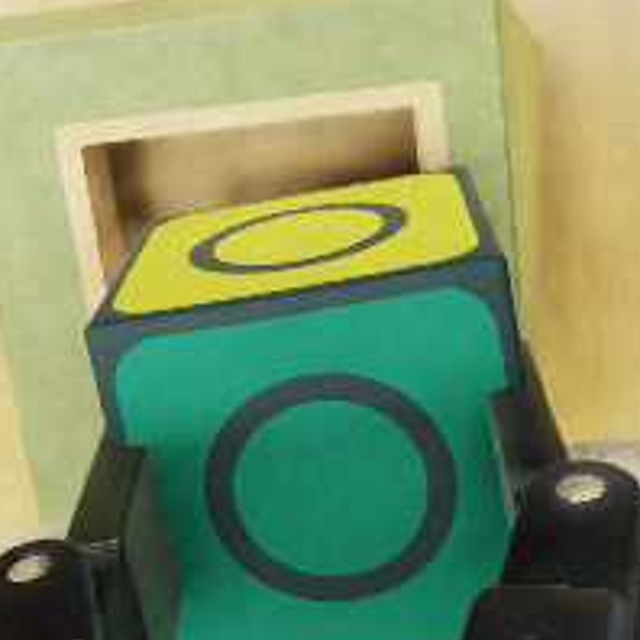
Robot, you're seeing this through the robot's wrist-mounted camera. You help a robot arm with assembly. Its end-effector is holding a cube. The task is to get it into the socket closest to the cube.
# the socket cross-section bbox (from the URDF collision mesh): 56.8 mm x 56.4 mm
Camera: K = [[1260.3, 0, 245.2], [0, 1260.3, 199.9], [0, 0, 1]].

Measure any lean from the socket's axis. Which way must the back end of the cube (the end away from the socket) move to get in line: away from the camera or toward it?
Away from the camera

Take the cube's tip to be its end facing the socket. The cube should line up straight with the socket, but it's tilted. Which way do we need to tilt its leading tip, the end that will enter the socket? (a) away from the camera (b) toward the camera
b

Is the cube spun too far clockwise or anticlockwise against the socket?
anticlockwise

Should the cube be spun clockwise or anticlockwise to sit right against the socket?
clockwise

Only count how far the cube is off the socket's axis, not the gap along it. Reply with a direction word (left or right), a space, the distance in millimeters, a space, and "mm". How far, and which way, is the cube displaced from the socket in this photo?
right 11.2 mm

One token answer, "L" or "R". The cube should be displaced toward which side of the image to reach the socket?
L

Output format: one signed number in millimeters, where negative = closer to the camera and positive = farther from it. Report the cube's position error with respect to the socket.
8.1

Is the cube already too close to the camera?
No

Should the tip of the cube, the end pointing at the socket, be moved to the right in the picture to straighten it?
No

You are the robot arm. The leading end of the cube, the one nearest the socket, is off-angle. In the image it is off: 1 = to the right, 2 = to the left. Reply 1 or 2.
1
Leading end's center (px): (334, 342)
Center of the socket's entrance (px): (269, 283)
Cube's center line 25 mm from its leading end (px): (331, 399)
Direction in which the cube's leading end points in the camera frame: [0.09, -0.23, 0.97]
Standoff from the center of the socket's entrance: 0.0058 m
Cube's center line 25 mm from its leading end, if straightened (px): (336, 413)
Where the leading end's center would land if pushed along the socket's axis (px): (333, 328)
